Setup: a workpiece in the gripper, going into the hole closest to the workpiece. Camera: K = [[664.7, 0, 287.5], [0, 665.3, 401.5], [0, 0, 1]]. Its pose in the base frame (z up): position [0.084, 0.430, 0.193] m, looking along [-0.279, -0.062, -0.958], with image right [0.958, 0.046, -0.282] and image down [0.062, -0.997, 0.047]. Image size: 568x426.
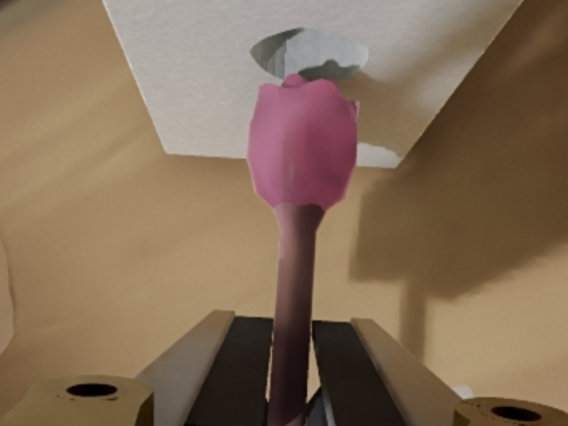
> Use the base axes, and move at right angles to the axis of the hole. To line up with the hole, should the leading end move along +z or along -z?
+z

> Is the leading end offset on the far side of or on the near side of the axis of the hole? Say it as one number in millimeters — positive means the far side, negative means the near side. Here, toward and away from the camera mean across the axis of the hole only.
3.2

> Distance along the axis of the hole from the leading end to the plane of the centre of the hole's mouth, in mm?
3.9 mm

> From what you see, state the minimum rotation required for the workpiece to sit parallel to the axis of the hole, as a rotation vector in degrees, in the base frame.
[0, 0, 1]

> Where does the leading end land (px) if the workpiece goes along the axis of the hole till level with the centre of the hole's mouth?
(308, 65)

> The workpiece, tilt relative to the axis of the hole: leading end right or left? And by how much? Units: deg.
right, 1°

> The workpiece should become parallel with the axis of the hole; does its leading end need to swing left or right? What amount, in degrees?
left, 1°

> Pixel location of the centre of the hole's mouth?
(310, 58)

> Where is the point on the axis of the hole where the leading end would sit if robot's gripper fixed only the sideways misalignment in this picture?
(308, 80)

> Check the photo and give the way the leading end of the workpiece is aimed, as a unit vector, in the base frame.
[0.02, 1.00, 0.00]

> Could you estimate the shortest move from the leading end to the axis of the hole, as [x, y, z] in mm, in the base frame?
[1.1, 0.0, 3.0]

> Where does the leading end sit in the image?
(307, 87)

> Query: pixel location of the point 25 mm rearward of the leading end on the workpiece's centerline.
(298, 225)

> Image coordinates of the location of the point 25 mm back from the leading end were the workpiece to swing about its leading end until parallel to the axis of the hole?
(300, 225)

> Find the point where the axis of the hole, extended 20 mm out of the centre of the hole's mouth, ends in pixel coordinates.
(304, 172)

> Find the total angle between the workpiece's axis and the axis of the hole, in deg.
1°
